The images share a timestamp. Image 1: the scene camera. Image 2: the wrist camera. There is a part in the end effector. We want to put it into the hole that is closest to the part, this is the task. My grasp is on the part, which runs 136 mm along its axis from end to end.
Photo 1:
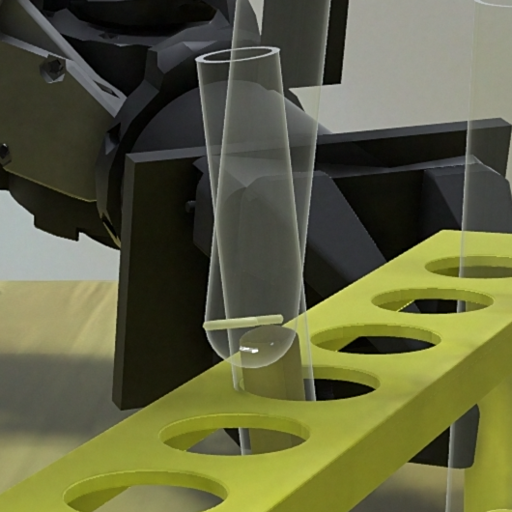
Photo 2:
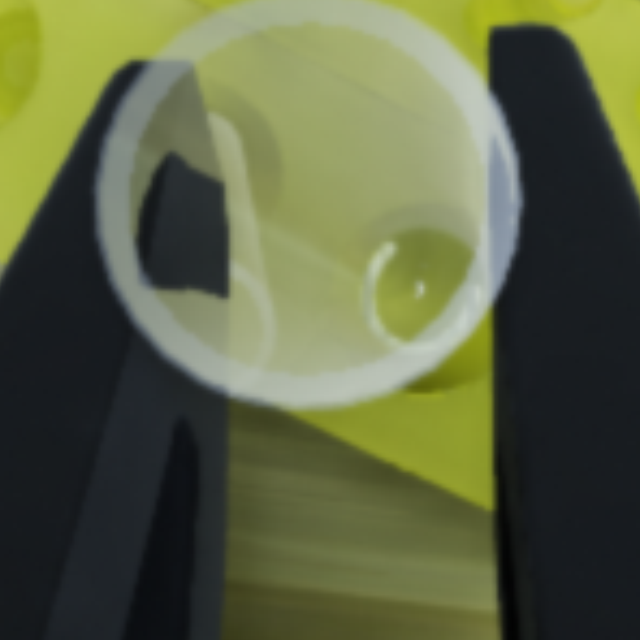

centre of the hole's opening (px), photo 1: (234, 434)
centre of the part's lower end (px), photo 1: (246, 367)
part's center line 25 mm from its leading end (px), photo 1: (263, 203)
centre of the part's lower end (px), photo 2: (423, 291)
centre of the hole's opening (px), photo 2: (427, 300)
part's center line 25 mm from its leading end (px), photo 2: (415, 285)
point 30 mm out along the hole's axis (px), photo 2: (462, 328)
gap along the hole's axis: 10.0 mm
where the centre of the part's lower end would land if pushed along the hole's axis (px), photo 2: (413, 283)
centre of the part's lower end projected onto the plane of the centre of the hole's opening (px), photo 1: (246, 430)
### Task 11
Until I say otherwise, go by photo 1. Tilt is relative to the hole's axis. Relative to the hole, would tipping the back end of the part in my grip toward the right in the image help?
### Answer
No
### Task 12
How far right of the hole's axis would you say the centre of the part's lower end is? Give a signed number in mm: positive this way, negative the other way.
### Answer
1.9
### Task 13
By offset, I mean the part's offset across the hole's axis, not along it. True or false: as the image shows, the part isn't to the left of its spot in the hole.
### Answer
True
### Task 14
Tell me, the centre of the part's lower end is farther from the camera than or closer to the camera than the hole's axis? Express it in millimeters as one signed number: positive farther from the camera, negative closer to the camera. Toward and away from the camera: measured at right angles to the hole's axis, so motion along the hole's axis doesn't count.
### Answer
1.8
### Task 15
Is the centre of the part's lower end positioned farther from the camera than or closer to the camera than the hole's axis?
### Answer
farther
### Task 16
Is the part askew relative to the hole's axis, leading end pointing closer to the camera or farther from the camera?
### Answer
closer
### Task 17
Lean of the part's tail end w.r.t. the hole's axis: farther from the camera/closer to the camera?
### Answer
farther
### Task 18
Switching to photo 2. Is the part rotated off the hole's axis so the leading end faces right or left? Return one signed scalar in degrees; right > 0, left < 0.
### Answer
8.1
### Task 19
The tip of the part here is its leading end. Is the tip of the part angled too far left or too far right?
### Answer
Too far right
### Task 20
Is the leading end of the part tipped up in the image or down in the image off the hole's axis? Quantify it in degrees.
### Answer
6.7° down
